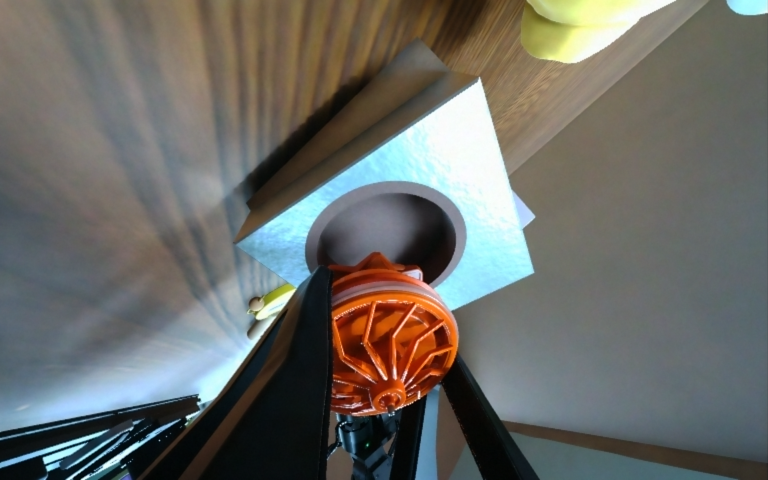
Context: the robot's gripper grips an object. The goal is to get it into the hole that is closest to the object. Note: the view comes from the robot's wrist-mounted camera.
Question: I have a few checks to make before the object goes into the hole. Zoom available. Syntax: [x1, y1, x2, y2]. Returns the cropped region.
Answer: [240, 100, 620, 480]
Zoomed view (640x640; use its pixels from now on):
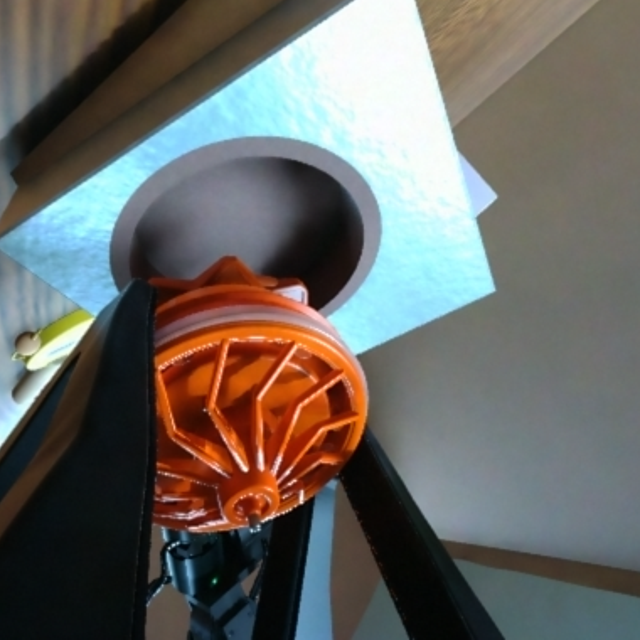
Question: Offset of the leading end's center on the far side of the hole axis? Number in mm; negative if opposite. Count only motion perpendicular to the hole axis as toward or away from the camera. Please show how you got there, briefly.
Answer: Leading end at [218, 354], hole at [250, 262]
Gap along the axis ≈ 14.1 mm
Pushed straight in, it lands at [213, 308]
Its miss has a component of 39.3 px away from the camera
Scale that way ≈ 2.85 px/mm
Offset = 39.3 / 2.85 = 13.8 mm
Final answer: 13.8
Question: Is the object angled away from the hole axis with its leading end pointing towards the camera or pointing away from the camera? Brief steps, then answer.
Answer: If it were straight, the object would be seen about 54° from end-on
It's seen about 40° from end-on
Its tail end leans 54 - 40 = 14° towards the camera, so its leading end points away from the camera
Final answer: Away
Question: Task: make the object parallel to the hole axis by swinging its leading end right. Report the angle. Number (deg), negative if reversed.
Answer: 5
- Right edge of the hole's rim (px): [363, 242]
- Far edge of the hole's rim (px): [258, 335]
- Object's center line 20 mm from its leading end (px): [233, 424]
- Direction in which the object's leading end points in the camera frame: [-0.19, -0.40, 0.90]
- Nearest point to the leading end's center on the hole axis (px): [260, 306]
